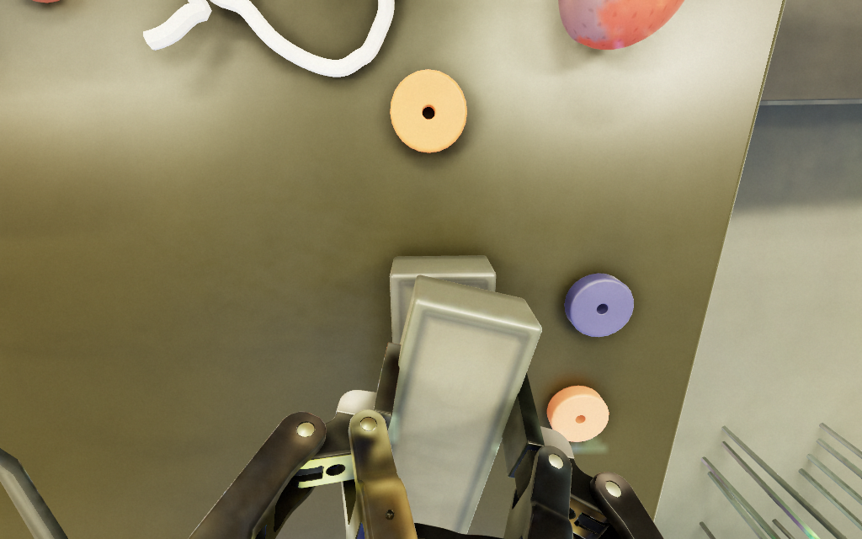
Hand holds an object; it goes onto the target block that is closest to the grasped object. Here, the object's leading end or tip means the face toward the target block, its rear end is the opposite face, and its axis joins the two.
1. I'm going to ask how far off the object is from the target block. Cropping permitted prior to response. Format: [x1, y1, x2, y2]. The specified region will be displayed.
[280, 179, 640, 539]
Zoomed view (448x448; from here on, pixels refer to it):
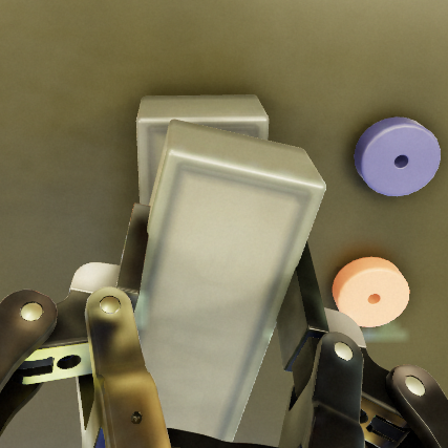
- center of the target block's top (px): (202, 259)
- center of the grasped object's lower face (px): (196, 275)
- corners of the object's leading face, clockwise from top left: (170, 116), (305, 147), (217, 403), (105, 382)
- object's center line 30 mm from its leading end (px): (198, 331)
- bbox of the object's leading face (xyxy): [105, 116, 305, 403]
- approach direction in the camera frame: [-0.02, -0.32, 0.95]
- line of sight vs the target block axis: 36°
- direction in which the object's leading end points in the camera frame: [0.00, -0.31, 0.95]
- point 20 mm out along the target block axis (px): (205, 291)
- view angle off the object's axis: 37°
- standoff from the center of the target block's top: 9.5 mm
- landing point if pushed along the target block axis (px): (195, 260)

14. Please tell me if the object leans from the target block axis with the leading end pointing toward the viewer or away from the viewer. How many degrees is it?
away, 1°

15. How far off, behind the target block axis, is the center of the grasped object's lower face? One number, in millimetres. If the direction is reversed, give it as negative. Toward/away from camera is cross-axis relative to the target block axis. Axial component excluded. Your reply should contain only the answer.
+0.6

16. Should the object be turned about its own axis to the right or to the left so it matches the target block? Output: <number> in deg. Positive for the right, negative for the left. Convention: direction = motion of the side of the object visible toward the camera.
-14

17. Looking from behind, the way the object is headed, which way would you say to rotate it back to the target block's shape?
Counterclockwise.

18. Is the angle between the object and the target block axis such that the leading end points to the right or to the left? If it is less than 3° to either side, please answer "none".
none
